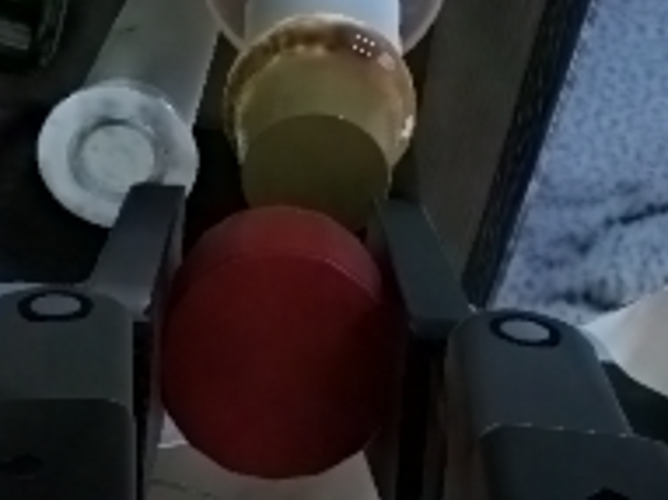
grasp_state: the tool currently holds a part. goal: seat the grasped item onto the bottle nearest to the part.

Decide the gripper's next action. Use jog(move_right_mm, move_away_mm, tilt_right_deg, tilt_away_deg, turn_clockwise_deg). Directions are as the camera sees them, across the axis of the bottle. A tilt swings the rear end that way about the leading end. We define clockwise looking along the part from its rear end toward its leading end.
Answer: jog(3.2, -6.7, -3, 13, 0)
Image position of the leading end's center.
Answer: (278, 308)
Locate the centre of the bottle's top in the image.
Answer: (315, 179)
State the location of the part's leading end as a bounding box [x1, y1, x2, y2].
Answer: [171, 204, 384, 407]
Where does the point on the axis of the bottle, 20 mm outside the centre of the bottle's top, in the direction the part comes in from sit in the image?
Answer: (310, 274)
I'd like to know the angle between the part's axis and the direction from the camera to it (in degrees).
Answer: 23°
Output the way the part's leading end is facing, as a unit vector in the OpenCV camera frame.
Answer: [-0.03, -0.20, 0.98]
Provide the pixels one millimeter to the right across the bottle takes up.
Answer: 8.3
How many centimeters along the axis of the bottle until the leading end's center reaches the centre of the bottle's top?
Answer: 1.71 cm
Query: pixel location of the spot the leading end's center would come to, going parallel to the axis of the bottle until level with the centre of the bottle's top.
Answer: (285, 225)
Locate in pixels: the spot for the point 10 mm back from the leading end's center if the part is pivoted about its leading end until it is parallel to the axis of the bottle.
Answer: (272, 367)
